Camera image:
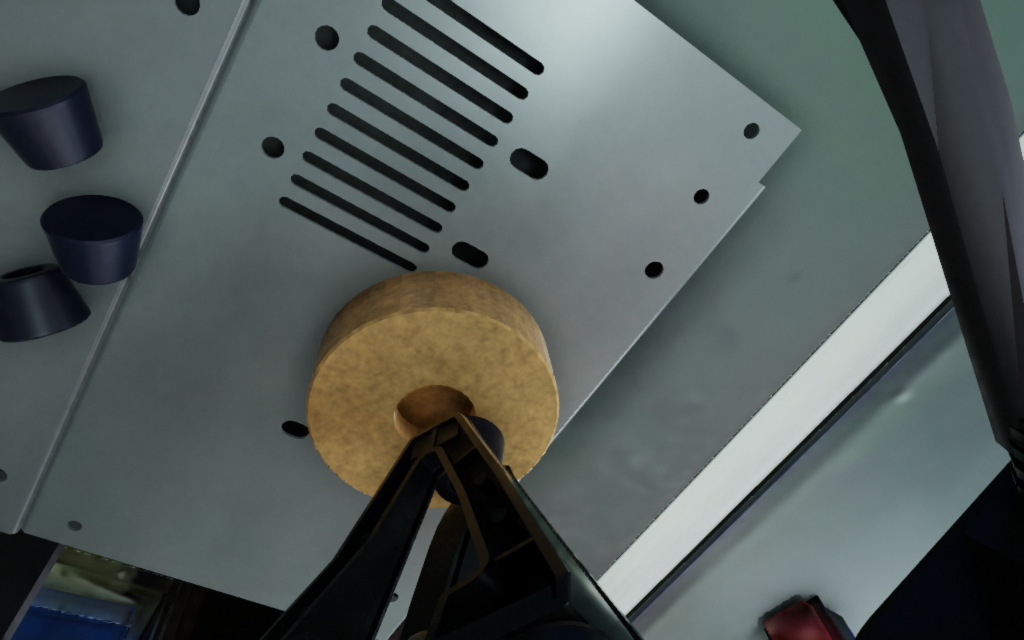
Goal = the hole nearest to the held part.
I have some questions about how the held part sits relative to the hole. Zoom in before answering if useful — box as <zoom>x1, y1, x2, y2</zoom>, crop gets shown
<zoom>320, 300, 550, 530</zoom>
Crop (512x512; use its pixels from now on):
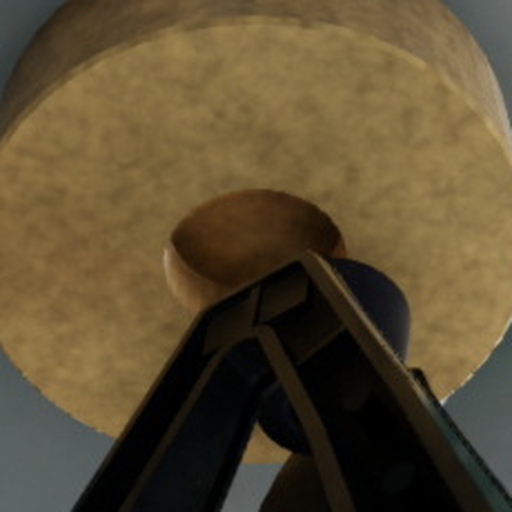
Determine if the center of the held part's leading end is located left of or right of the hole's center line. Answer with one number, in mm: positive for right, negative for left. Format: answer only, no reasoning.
7.0
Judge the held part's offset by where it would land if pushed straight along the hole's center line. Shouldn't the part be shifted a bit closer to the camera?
Yes
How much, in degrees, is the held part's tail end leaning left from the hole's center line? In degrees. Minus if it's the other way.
1
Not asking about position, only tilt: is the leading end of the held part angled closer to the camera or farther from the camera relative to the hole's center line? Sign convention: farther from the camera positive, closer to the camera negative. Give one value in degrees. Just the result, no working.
-1
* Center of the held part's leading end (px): (323, 322)
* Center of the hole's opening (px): (256, 263)
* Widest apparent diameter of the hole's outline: 183 px
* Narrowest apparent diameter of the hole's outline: 143 px
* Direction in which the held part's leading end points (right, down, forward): [-0.08, -0.52, 0.85]
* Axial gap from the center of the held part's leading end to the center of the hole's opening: 7.1 mm
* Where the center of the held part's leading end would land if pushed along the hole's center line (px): (321, 279)
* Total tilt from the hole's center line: 1°
